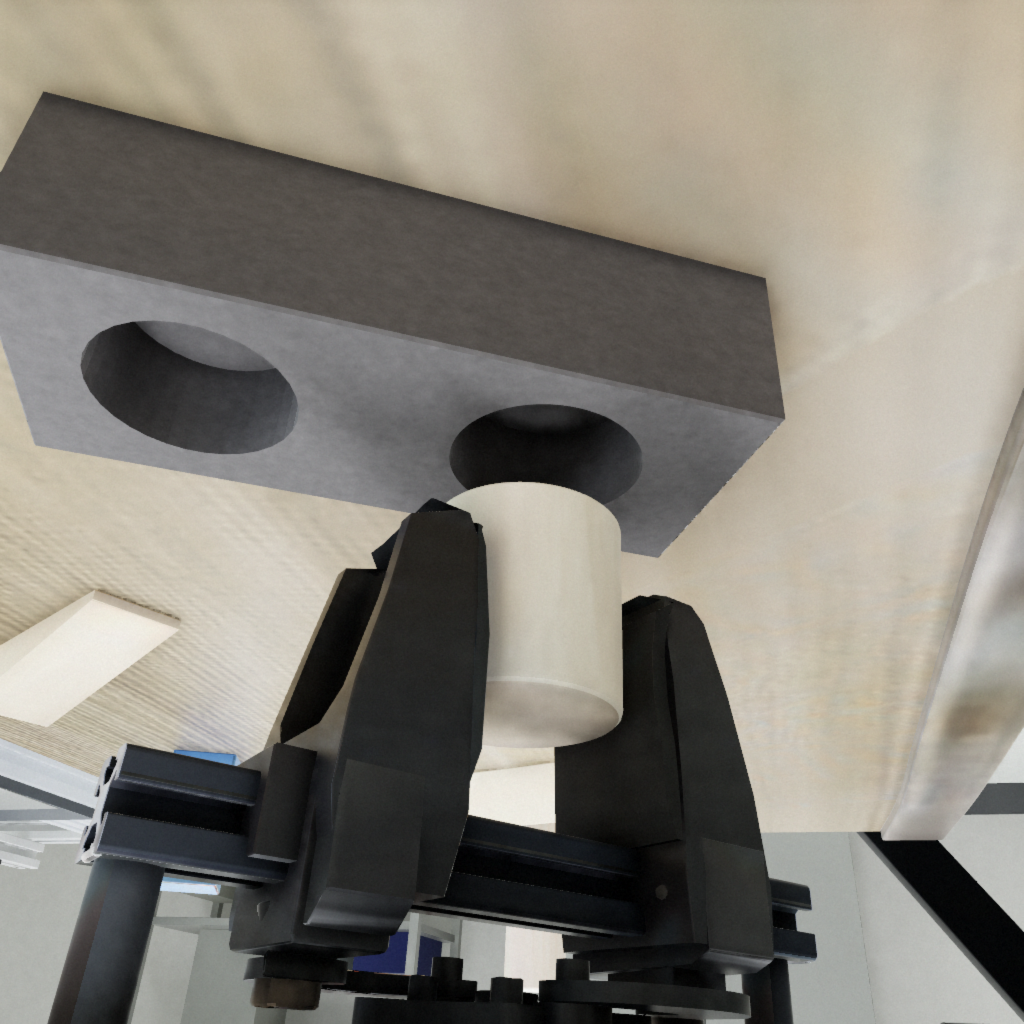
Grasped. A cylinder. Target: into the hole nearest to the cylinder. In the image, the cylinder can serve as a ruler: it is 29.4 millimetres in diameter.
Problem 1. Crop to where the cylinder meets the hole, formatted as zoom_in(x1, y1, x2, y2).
zoom_in(300, 300, 770, 770)
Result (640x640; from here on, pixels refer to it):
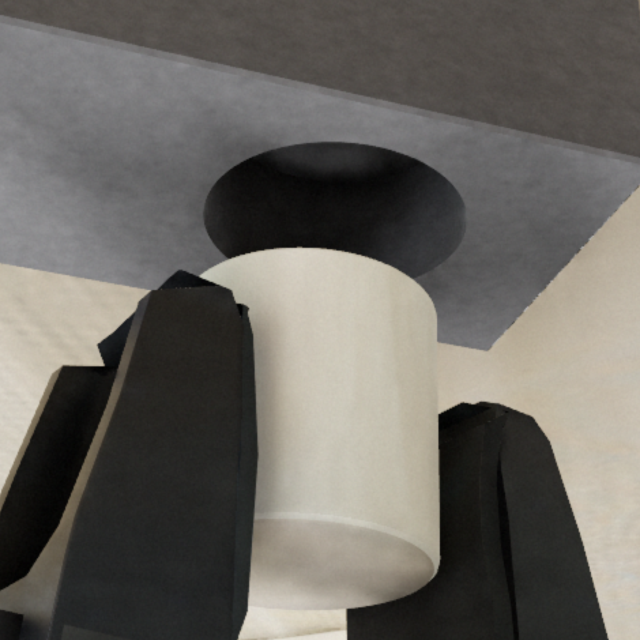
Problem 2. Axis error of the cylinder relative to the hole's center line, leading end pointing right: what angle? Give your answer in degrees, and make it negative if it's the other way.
0.3
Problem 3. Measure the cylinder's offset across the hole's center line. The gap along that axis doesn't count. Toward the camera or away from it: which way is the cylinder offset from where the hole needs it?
Toward
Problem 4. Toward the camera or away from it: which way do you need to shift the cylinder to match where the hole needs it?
Away
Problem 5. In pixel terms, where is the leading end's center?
(308, 316)
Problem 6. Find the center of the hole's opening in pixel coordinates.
(334, 223)
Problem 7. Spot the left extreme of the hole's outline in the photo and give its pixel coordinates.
(203, 218)
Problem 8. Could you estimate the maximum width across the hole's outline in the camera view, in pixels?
263 px
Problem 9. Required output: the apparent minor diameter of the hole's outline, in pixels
149 px
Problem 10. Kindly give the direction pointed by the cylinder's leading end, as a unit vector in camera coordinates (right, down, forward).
[0.05, -0.85, 0.52]
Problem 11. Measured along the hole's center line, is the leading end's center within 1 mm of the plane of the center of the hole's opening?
No
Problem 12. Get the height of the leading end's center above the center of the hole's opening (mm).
14.0 mm
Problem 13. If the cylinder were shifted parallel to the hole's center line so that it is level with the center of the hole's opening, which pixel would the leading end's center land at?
(312, 215)
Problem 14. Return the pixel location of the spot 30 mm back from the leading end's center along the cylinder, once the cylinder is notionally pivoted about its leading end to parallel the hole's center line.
(297, 570)
